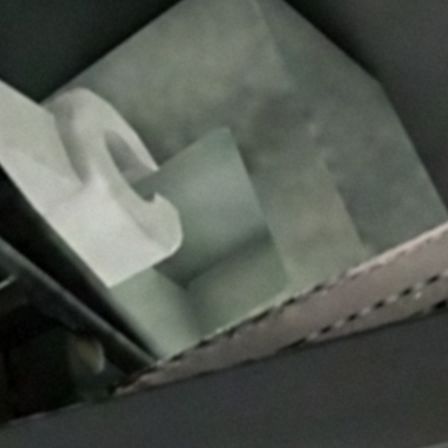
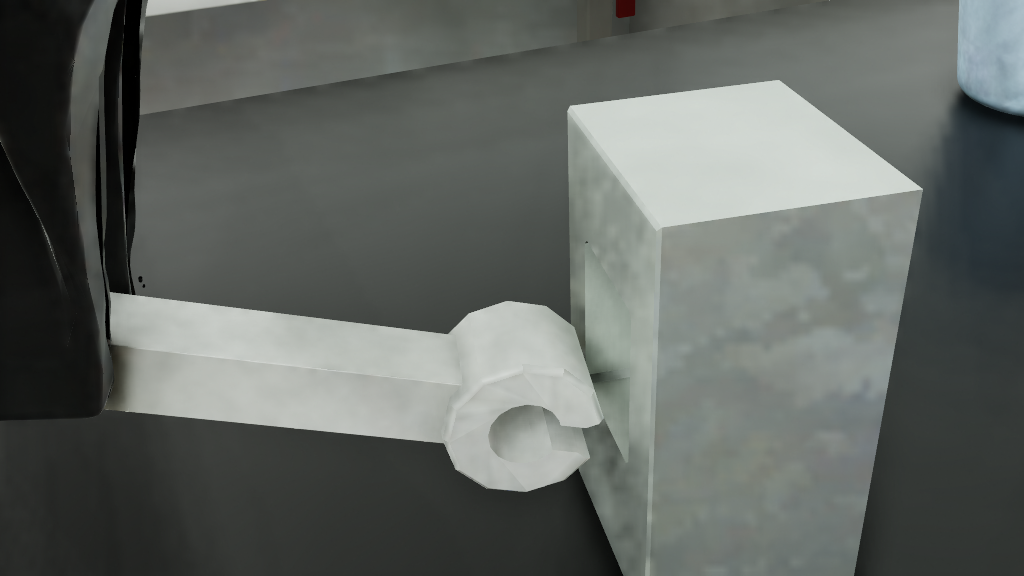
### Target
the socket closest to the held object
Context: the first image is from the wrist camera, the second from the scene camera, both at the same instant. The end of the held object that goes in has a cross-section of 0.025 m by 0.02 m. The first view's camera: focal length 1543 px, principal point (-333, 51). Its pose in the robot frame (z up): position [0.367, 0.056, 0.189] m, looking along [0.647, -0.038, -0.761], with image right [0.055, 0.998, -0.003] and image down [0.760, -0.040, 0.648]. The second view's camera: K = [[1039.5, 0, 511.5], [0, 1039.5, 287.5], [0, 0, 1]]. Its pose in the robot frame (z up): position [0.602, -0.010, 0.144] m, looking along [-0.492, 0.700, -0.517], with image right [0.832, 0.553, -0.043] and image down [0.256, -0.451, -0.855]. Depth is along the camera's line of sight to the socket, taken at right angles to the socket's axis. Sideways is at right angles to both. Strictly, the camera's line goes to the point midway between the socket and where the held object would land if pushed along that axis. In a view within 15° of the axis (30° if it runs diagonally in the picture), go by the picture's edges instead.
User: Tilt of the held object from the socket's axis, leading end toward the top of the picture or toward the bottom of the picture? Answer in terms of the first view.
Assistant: Up
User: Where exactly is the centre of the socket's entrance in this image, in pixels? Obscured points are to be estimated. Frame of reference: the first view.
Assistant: (179, 248)
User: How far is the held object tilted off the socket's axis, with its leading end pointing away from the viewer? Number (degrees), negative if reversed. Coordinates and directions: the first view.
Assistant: 16
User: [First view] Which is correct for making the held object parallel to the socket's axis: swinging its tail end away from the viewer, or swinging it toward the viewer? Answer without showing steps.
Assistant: Away
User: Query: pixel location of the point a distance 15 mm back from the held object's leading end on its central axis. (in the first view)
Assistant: (56, 195)
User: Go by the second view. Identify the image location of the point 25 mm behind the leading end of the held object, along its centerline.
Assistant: (439, 387)
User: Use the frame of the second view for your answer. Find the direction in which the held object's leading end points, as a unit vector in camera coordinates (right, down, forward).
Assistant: [0.97, 0.13, 0.23]
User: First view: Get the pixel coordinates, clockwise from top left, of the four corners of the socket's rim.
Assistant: (84, 216), (226, 121), (292, 286), (130, 381)
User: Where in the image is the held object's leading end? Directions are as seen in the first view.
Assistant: (109, 225)
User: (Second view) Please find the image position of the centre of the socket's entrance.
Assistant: (606, 350)
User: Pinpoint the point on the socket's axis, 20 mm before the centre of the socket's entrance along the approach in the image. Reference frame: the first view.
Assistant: (87, 181)
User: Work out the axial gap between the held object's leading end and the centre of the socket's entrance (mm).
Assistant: 5.4
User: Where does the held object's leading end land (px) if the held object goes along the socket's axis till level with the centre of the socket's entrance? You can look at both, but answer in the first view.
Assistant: (133, 242)
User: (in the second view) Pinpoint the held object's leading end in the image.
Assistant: (586, 403)
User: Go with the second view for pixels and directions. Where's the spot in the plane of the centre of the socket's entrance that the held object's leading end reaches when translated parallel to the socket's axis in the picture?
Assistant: (617, 398)
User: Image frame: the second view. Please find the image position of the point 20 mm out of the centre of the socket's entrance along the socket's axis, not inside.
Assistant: (491, 369)
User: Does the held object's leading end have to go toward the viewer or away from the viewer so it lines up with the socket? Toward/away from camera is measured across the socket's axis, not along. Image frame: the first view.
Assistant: Toward
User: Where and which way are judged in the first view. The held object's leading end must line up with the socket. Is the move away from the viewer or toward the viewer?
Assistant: Toward
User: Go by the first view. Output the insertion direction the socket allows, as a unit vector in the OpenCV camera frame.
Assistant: [0.76, 0.50, 0.42]
